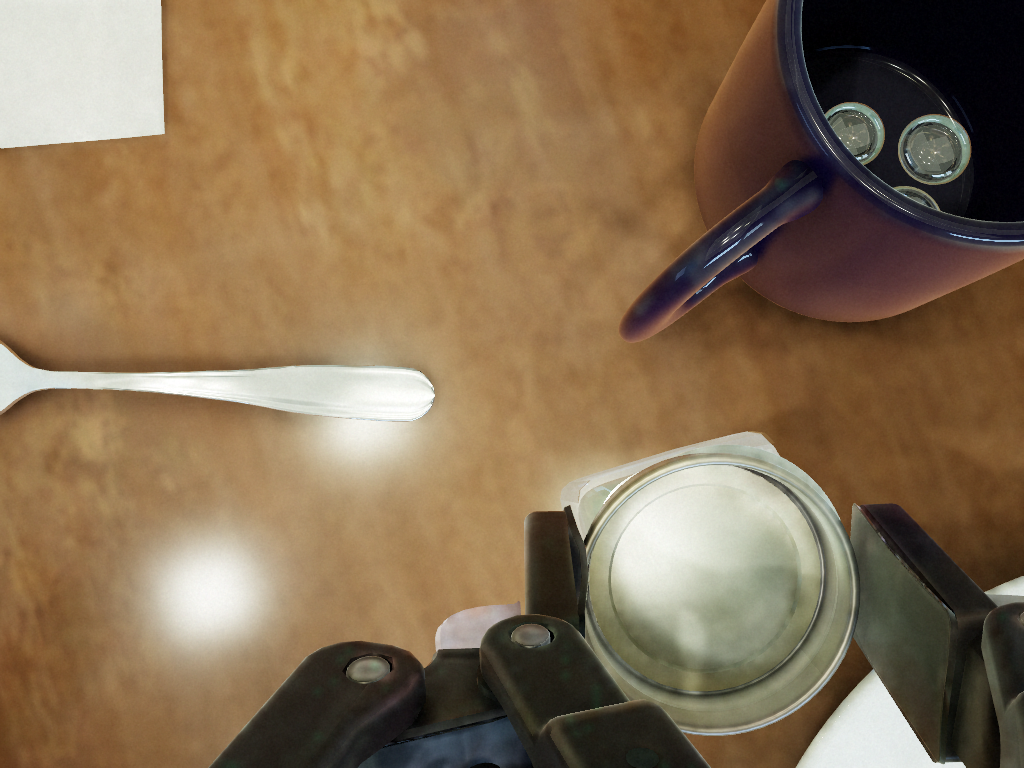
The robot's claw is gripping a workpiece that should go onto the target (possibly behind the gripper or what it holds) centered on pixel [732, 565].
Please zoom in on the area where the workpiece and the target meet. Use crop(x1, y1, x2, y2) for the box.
crop(410, 278, 900, 768)
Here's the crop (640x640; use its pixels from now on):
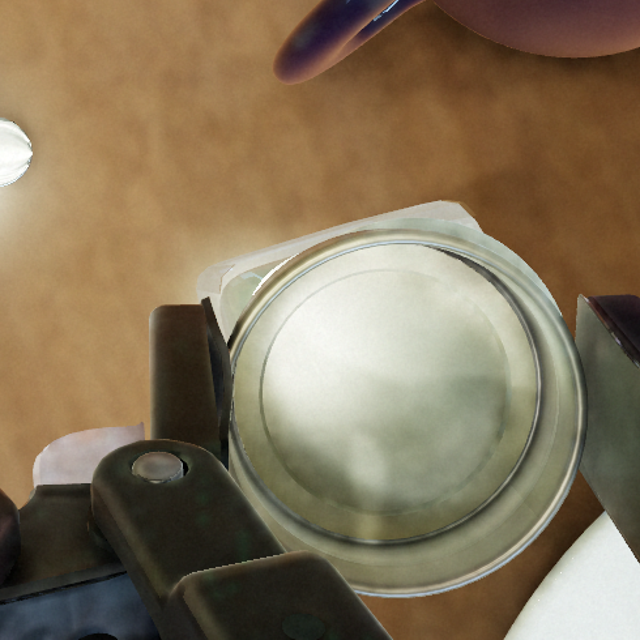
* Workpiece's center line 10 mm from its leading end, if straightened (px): (398, 396)
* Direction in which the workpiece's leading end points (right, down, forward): [-0.01, -0.10, 0.99]
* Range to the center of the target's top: 18.4 cm
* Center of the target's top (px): (420, 375)
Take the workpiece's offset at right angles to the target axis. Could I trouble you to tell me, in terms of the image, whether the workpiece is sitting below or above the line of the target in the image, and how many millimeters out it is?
Below, 1.4 mm
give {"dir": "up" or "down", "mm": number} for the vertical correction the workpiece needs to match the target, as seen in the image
{"dir": "up", "mm": 1.4}
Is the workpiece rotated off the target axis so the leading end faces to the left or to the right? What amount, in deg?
0 degrees
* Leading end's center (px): (382, 389)
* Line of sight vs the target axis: 12 degrees
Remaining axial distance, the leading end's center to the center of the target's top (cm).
Hard to tell from nearly end-on: about 0.30 to 2.30 cm. A look from the side would settle it.
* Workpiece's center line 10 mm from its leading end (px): (399, 413)
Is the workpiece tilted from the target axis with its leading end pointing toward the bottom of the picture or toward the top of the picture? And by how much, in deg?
11 degrees up
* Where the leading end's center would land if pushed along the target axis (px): (374, 386)
